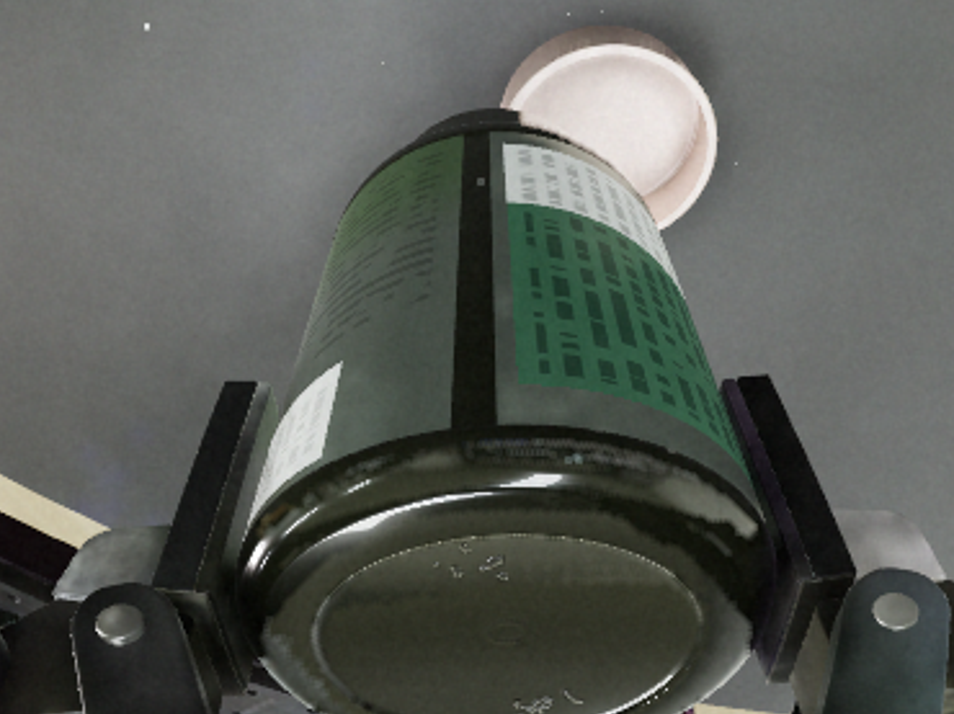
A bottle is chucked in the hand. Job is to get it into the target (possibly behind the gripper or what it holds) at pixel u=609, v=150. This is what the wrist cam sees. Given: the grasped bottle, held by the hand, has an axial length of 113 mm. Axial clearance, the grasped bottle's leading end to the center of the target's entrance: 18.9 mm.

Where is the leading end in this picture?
(494, 208)

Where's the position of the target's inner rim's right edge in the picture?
(708, 134)

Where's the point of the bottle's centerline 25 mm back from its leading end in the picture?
(496, 266)

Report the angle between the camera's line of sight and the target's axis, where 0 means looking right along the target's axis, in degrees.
26

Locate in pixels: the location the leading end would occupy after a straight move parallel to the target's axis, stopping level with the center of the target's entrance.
(494, 170)

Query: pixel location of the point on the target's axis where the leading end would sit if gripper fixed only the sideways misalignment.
(620, 186)

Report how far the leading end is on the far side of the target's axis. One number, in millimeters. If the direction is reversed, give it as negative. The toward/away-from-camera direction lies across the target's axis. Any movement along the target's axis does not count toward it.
0.4

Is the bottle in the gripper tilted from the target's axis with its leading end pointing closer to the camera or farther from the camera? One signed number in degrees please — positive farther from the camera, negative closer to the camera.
2
